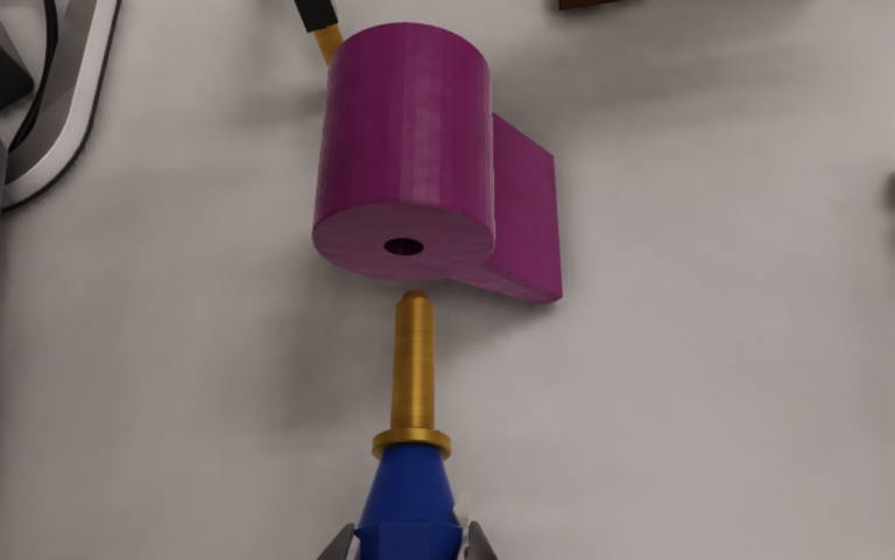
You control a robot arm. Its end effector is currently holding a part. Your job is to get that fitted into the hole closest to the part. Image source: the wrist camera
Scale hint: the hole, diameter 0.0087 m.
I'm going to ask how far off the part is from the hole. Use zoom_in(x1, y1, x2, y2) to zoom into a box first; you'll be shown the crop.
zoom_in(230, 110, 570, 450)
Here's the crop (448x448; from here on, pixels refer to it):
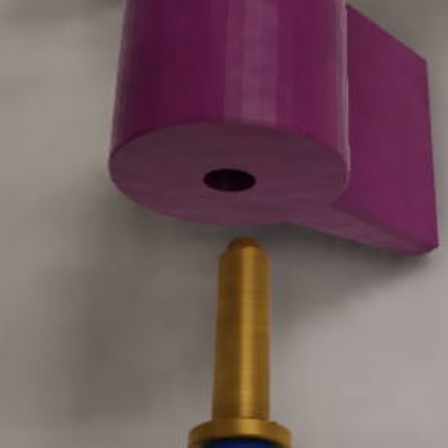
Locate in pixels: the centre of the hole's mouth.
(229, 180)
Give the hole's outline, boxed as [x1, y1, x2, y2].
[202, 168, 255, 191]
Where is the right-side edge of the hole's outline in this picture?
(255, 181)
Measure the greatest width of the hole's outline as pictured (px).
53
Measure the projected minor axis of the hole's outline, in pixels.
23
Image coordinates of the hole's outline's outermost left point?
(202, 179)
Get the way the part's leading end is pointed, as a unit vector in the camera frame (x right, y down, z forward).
[-0.01, -0.83, 0.55]
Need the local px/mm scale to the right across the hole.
6.1
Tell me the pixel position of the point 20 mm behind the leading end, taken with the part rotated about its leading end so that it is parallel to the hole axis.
(240, 371)
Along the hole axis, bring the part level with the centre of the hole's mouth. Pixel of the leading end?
(246, 170)
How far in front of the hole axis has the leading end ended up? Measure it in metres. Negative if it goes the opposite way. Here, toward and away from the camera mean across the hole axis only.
0.0039
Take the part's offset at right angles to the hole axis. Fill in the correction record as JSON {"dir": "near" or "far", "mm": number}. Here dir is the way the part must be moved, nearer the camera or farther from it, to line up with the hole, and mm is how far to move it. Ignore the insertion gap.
{"dir": "far", "mm": 3.9}
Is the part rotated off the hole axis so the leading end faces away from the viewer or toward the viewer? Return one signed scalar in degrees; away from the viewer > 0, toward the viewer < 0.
11
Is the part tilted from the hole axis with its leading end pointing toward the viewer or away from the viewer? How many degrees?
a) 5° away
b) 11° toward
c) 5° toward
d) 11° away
d
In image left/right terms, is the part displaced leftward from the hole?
No
